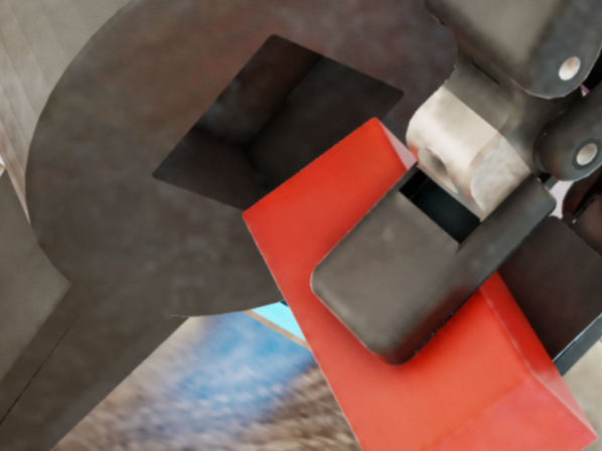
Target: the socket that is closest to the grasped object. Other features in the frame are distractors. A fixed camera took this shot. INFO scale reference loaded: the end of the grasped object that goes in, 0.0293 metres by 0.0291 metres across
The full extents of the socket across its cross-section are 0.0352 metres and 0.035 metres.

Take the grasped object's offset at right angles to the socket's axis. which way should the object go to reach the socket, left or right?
left
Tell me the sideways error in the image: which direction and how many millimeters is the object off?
Right, 4.1 mm
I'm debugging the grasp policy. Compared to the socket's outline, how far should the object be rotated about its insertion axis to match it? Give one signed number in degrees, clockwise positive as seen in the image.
-16.3°
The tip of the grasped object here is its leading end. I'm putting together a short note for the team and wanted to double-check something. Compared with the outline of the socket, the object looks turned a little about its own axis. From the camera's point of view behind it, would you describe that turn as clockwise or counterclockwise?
Clockwise
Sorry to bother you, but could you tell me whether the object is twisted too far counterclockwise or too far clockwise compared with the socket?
Clockwise
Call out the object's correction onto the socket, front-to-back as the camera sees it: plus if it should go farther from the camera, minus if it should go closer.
-7.6 mm
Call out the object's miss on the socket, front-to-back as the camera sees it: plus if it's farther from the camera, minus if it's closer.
+7.6 mm
